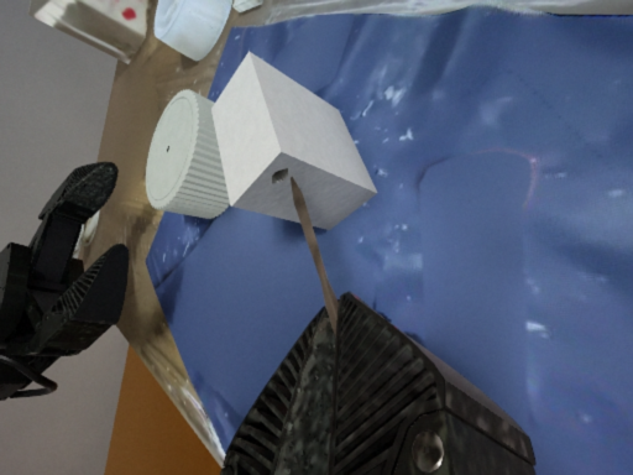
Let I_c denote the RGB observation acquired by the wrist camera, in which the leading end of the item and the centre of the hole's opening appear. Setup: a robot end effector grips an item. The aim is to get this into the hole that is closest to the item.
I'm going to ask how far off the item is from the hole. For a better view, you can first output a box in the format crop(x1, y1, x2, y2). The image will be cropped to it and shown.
crop(220, 130, 350, 260)
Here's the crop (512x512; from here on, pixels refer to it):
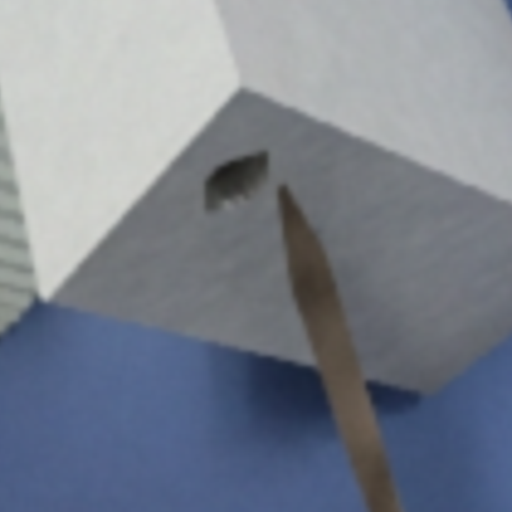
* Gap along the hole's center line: 0.1 mm
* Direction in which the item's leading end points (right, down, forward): [-0.28, -0.84, 0.47]
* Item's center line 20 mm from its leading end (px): (337, 359)
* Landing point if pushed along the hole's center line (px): (281, 186)

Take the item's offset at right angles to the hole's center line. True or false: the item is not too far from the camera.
False

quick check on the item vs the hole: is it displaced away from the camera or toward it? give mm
away from the camera, 2.5 mm
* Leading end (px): (281, 187)

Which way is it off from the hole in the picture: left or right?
Right

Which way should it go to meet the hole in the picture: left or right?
Left
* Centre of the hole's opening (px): (236, 182)
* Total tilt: 1°
